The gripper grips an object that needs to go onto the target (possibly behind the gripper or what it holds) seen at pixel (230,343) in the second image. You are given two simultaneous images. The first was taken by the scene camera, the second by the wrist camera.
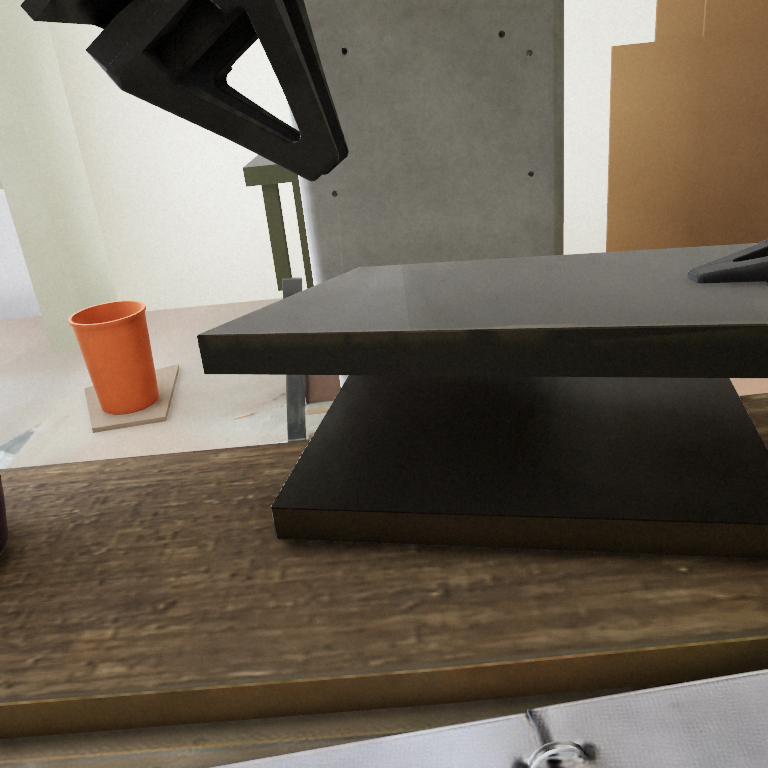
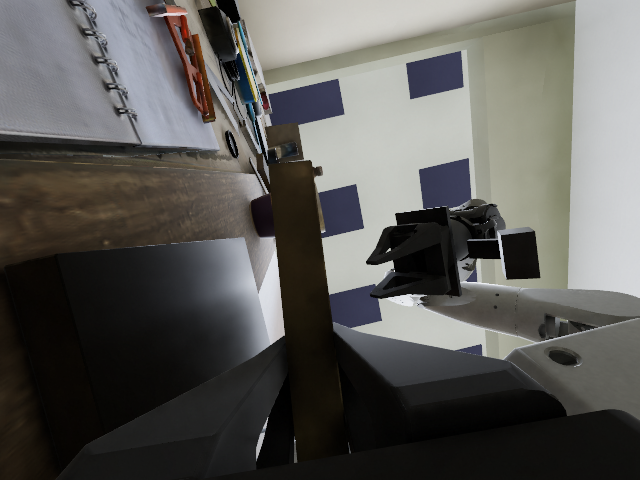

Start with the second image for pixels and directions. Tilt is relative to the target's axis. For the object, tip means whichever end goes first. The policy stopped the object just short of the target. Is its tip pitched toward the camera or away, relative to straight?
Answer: Its tip is pitched toward the camera.
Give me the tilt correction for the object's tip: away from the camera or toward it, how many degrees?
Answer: Away from the camera, 5°
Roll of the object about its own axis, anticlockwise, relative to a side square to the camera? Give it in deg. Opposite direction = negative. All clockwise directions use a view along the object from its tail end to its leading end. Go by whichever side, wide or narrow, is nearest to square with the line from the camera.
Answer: 9
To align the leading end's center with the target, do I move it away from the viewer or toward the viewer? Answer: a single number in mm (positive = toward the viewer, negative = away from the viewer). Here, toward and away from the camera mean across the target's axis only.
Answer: 10.1
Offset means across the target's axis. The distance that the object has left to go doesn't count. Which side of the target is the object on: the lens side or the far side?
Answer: the far side
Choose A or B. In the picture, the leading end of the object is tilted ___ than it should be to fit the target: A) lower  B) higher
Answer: B
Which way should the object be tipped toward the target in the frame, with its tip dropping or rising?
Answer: dropping
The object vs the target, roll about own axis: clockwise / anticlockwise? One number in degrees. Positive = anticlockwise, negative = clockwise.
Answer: -11
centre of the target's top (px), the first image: [523, 423]
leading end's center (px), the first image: [499, 322]
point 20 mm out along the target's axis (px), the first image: [522, 383]
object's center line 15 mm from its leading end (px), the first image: [497, 288]
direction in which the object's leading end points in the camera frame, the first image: [0.12, 0.95, 0.29]
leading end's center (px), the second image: [300, 327]
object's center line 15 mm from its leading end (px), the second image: [321, 324]
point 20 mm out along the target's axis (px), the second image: [259, 336]
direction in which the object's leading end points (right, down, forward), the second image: [-0.99, 0.12, -0.07]
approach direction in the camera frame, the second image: [-0.97, 0.23, -0.01]
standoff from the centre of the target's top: 46.8 mm
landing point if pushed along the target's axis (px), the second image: [236, 343]
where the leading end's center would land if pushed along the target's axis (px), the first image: [503, 419]
